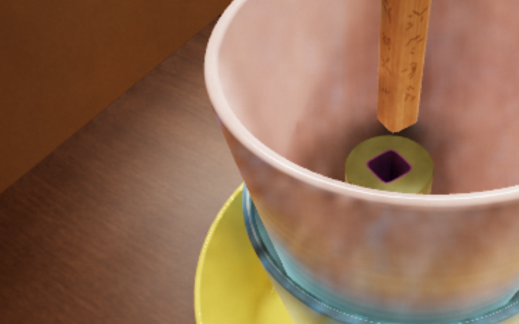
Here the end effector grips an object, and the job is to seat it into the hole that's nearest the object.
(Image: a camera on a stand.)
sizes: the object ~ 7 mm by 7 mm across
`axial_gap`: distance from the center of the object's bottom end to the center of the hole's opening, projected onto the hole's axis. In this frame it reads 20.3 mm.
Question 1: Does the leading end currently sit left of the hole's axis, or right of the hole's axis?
Right
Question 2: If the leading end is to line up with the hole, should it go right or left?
Left
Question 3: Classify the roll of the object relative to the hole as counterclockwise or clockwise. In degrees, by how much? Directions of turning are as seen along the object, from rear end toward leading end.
Clockwise, 5°
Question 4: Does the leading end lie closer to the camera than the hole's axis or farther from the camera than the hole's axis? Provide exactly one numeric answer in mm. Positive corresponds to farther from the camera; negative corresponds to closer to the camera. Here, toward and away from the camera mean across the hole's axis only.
-4.7
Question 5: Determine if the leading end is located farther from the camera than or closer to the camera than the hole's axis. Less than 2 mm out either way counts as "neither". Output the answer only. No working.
Closer
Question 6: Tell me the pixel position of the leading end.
(396, 120)
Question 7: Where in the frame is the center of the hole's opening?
(388, 166)
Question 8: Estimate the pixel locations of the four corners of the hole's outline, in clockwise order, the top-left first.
(364, 163), (391, 148), (413, 168), (385, 184)
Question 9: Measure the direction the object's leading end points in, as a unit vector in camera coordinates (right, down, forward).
[0.12, 0.60, 0.79]
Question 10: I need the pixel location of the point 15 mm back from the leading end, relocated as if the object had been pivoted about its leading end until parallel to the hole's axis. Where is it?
(400, 63)
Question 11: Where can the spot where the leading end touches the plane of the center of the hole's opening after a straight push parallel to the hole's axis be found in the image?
(392, 180)
